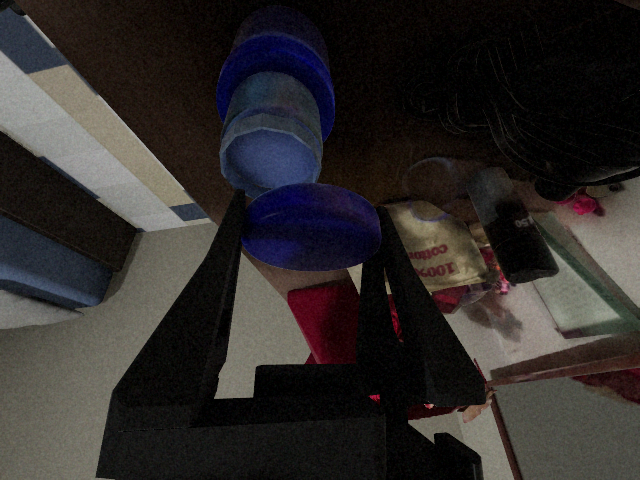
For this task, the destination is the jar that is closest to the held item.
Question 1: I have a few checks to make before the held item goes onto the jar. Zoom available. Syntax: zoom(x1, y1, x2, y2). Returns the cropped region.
zoom(160, 20, 460, 320)
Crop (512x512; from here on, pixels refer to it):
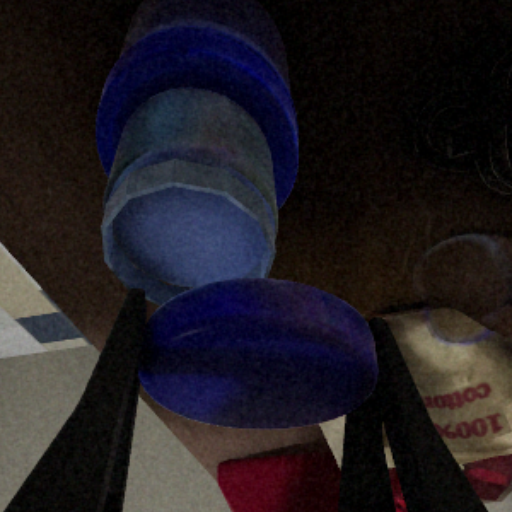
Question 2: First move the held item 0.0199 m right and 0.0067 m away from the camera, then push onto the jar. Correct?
Not yet. That move goes the wrong way. Tilt the held item's rear end 3.6 deg towards the camera, pivoting on its leading end. Move the held item 0.0199 m left and 0.0067 m away from the camera. Then push it straight on.
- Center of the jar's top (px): [190, 257]
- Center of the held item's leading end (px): [257, 346]
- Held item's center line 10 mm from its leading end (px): [257, 379]
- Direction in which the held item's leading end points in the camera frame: [-0.02, -0.88, 0.47]
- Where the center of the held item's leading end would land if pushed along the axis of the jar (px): [254, 245]
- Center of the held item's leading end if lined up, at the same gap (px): [182, 358]
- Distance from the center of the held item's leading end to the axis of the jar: 0.0210 m
